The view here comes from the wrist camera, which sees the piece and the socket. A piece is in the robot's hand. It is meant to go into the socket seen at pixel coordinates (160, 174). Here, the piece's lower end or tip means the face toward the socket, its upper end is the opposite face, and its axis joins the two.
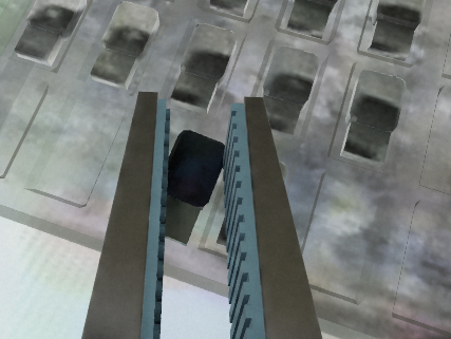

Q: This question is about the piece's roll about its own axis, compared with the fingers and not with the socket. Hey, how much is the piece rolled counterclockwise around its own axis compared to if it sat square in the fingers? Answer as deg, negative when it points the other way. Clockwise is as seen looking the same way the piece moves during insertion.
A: -20.2

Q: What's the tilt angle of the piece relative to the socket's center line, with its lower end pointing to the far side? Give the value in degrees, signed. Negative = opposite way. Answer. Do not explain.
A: 4.8

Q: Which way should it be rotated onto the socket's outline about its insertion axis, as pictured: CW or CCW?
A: CCW

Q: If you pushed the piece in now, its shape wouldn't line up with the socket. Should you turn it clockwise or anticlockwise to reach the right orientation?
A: Turn it anticlockwise.

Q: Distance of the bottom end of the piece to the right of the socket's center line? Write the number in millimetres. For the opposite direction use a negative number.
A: 6.0

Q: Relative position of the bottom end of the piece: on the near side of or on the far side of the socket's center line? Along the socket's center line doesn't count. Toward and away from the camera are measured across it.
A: Near side
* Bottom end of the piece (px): [185, 189]
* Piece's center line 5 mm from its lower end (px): [186, 185]
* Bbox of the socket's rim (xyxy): [108, 114, 210, 239]
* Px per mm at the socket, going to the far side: 3.2
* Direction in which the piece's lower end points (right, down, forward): [-0.03, 0.29, 0.96]
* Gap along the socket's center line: 7.7 mm
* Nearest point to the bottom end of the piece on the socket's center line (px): [158, 165]
